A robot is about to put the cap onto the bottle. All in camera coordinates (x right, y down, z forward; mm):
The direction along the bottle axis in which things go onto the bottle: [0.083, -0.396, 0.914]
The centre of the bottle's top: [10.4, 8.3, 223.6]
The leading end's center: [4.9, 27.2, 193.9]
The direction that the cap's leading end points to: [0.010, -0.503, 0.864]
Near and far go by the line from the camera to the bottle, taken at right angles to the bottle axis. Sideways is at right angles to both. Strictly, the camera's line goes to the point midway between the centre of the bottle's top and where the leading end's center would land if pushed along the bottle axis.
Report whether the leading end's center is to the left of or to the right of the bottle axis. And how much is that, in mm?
left, 2.2 mm
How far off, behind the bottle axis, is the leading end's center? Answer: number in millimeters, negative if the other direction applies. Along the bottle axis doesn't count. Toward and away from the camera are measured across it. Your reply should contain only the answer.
+5.7
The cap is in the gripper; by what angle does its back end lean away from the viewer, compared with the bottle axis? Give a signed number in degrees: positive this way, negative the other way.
+6
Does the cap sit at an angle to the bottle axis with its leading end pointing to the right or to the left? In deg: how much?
left, 5°
